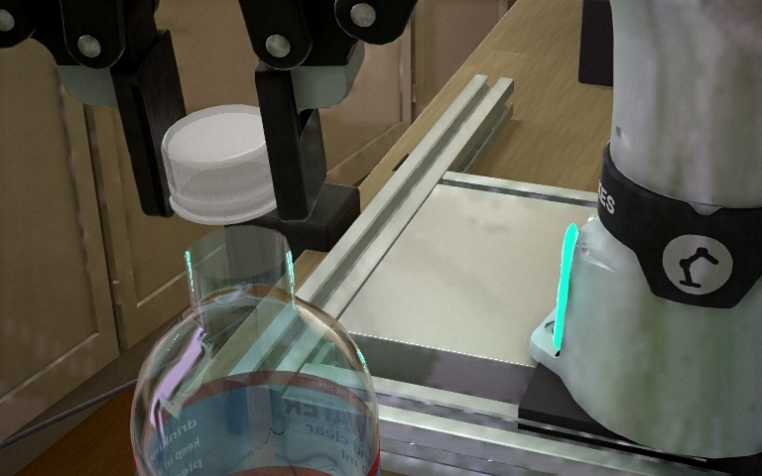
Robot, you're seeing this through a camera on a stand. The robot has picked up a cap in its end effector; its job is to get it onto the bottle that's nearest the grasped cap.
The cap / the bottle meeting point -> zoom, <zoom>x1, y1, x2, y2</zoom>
<zoom>130, 150, 370, 390</zoom>
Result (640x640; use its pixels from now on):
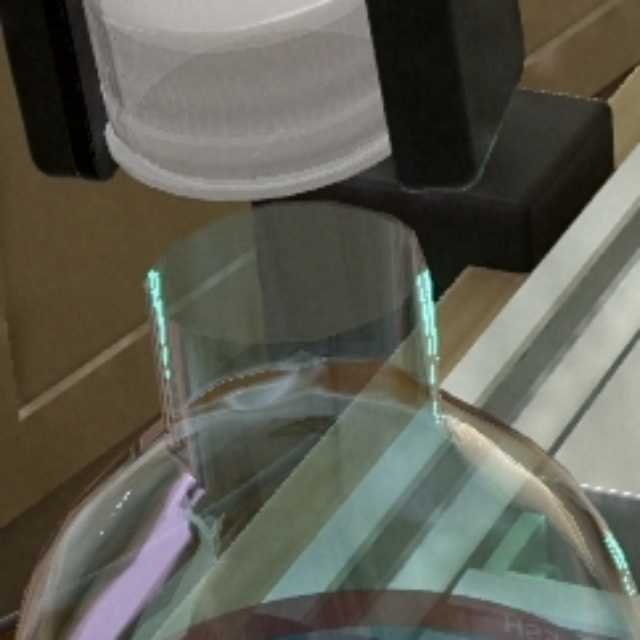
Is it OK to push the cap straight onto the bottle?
No. Tilt the cap's tail end 5° right and 5° to the far side, pivoting on its leading end. Then guide it straight on.
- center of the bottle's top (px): (287, 269)
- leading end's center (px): (272, 105)
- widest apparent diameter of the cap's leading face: 336 px
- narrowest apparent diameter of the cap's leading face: 176 px
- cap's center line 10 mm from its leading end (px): (251, 4)
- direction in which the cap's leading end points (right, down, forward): [0.10, 0.81, 0.58]
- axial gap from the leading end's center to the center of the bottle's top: 16.2 mm
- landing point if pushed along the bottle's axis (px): (289, 270)
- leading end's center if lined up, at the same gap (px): (270, 104)
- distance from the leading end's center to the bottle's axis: 0.2 mm
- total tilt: 7°
